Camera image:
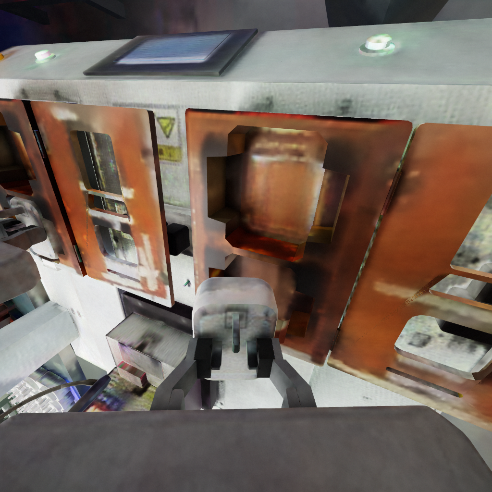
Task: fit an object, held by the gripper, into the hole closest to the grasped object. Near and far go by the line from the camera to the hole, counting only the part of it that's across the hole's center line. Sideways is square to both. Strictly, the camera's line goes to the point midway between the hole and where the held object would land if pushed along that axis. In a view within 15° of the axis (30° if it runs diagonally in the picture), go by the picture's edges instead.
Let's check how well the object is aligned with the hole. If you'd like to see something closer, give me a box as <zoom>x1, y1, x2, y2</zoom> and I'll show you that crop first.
<zoom>170, 230, 380, 440</zoom>
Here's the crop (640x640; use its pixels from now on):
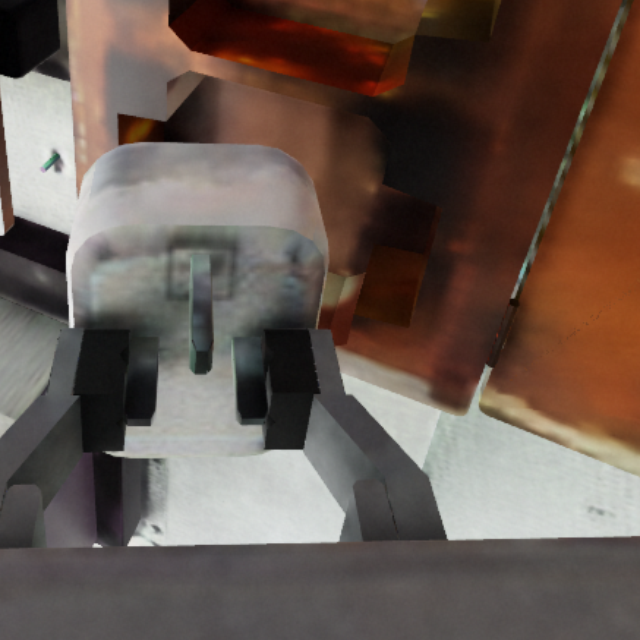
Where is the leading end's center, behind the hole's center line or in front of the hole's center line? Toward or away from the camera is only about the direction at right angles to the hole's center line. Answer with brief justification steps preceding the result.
Leading end at (194, 258), hole at (260, 217)
Gap along the axis ≈ 21.4 mm
Pushed straight in, it lands at (224, 208)
Its miss has a component of 10.5 px away from the viewer
Scale that way ≈ 2.53 px/mm
Offset = 10.5 / 2.53 = 4.2 mm
So: behind
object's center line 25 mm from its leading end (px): (194, 339)
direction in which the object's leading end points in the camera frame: [-0.05, -0.47, 0.88]
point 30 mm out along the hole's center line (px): (220, 294)
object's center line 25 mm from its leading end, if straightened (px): (150, 332)
